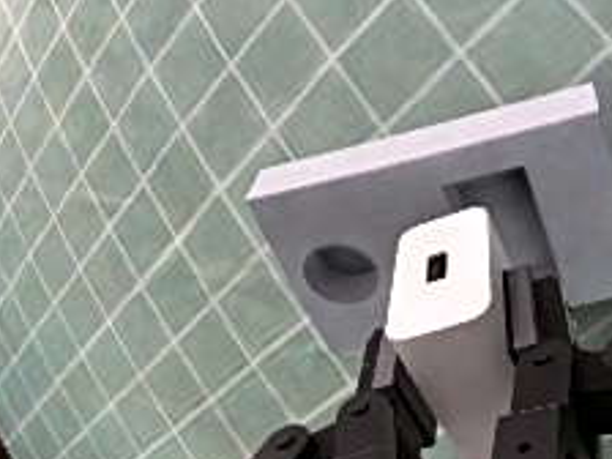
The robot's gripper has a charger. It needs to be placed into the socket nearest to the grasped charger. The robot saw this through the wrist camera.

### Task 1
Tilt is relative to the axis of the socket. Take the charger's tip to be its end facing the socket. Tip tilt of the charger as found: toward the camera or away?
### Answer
As found, the tip is tilted 5° away from the camera.
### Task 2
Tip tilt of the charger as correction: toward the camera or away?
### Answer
As correction, the tip should be tilted 5° toward the camera.
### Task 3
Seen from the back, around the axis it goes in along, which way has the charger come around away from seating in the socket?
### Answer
Counterclockwise
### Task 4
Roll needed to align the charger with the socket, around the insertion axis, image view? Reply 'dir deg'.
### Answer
cw 4
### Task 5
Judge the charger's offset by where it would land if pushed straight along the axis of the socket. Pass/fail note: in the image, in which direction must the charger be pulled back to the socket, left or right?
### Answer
Right
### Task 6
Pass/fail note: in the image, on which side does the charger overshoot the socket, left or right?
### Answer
Left
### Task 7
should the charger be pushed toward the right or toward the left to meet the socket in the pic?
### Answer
toward the right
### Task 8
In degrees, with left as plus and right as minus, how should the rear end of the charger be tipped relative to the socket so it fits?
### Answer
+2°
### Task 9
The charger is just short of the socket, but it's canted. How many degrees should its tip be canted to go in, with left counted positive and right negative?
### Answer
-2°
